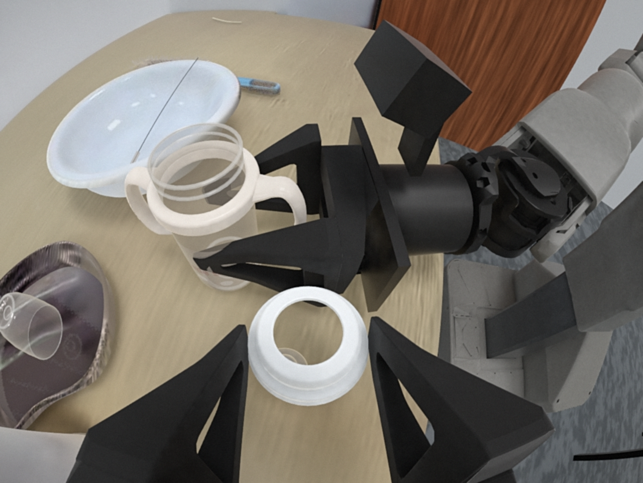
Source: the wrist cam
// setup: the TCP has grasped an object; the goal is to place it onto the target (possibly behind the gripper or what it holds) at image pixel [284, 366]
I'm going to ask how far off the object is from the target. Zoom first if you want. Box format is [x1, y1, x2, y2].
[200, 220, 400, 420]
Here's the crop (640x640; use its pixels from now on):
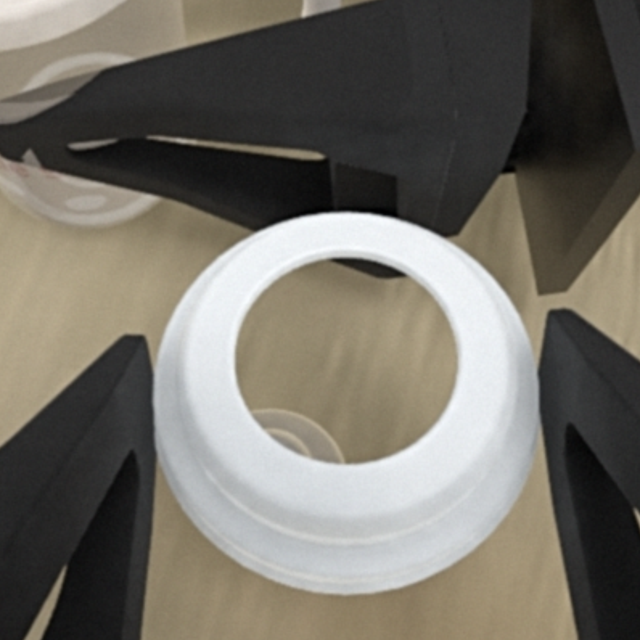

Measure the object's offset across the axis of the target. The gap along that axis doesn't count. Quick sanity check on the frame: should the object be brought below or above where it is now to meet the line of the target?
Below

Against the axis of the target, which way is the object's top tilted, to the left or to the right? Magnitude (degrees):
4 deg left

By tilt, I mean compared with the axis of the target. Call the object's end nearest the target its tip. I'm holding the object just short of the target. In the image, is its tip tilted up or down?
Down

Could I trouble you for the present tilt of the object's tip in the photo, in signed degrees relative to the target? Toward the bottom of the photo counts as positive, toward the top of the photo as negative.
+4°

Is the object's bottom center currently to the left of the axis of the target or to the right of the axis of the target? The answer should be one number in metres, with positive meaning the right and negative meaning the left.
0.010

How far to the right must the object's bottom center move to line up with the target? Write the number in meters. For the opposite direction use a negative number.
-0.010

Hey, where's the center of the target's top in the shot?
[270, 467]

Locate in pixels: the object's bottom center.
[345, 404]

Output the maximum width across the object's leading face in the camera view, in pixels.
381

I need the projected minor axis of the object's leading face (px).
360

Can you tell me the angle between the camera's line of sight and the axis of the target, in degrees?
6

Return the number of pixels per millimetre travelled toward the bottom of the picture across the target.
6.9

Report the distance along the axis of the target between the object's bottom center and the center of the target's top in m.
Hard to tell when looking along the axis: probably 0.000 to 0.012 m. A look from the side would settle it.

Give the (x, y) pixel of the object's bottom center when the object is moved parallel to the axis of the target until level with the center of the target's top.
[342, 413]

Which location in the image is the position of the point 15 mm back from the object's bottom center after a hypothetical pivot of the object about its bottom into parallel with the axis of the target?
[355, 383]
